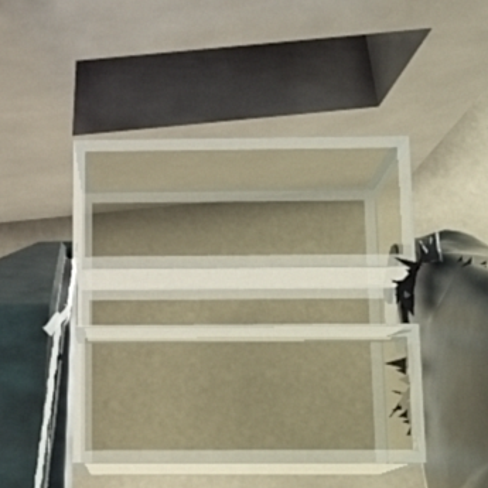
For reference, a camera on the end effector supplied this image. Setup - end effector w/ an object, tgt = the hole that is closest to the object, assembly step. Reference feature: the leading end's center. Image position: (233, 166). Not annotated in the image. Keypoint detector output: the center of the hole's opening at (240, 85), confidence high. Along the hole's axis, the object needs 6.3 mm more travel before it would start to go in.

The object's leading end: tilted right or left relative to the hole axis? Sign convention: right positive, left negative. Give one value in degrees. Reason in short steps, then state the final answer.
Leading end at (233, 166)
20 mm back along its center line: (238, 380)
If it were straight, that would be at (264, 378)
The difference has a component of 26.7 px left
At about 11.31 px/mm, that's 26.7 / 11.31 = 2.4 mm
Its back end leans asin(2.4 / 20) = 7° that way, so its leading end points right
Answer: +7
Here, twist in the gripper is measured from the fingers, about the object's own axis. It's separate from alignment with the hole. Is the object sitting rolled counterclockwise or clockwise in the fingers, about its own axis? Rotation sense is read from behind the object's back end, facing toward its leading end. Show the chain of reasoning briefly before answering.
Across its leading end, its midline runs from (78, 168) to (390, 165)
Square in the fingers, that would run from (77, 165) to (388, 167)
So it's rolled about 3° counterclockwise
Answer: counterclockwise
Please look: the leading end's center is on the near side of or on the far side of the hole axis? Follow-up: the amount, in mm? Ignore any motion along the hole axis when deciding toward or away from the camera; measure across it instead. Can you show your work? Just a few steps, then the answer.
Leading end at (233, 166), hole at (240, 85)
Gap along the axis ≈ 6.3 mm
Pushed straight in, it lands at (223, 103)
Its miss has a component of 15.0 px to the far side
Scale that way ≈ 4.24 px/mm
Offset = 15.0 / 4.24 = 3.5 mm
Answer: far side, 3.5 mm
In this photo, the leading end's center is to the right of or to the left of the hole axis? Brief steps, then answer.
Leading end at (233, 166), hole at (240, 85)
Gap along the axis ≈ 6.3 mm
Pushed straight in, it lands at (223, 103)
Its miss has a component of 18.7 px left
Scale that way ≈ 10.97 px/mm
Offset = 18.7 / 10.97 = 1.7 mm
Answer: left
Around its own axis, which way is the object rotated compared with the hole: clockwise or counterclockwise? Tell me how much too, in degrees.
counterclockwise, 4 degrees
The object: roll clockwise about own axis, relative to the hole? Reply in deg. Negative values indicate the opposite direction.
-4
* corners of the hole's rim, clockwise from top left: (75, 60), (433, 27), (378, 107), (71, 136)
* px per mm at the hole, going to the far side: 4.4
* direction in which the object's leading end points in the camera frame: [0.00, -0.98, 0.19]
